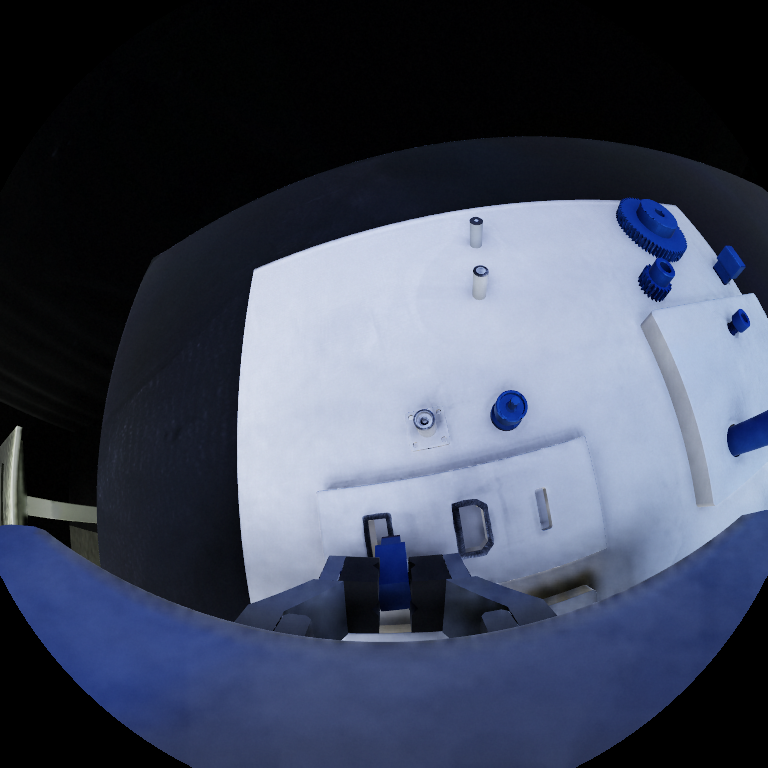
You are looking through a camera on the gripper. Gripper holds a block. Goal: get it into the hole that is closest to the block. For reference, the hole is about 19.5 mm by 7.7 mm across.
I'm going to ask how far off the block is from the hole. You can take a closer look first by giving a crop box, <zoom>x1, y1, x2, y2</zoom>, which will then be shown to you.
<zoom>320, 490, 460, 630</zoom>
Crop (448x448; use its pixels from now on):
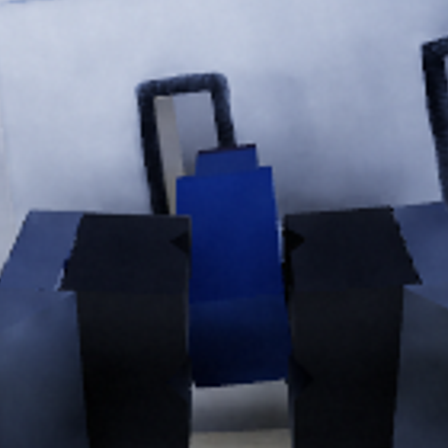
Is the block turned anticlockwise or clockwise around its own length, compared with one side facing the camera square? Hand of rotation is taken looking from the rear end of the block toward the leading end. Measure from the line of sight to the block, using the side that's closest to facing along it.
anticlockwise
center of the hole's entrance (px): (191, 168)
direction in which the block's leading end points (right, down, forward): [0.03, 0.14, 0.99]
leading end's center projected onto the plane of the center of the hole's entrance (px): (254, 201)
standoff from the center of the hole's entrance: 10.8 mm
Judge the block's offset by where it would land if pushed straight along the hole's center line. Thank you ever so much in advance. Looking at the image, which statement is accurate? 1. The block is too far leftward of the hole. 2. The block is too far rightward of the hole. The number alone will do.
2
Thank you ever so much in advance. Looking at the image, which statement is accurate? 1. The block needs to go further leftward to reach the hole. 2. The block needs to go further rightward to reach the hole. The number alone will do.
1
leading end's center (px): (237, 218)
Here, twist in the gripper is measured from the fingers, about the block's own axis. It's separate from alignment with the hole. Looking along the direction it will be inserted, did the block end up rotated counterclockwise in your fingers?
Yes
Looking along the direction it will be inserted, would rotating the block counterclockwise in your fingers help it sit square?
No
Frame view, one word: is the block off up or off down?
down
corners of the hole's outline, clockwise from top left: (151, 96), (211, 89), (233, 238), (172, 243)
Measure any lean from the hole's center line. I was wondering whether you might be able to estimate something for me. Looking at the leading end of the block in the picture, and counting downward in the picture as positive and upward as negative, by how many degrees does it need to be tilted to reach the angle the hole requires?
+14°
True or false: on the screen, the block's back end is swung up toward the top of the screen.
False
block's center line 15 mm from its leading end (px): (238, 282)
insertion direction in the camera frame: [0.22, 0.36, 0.91]
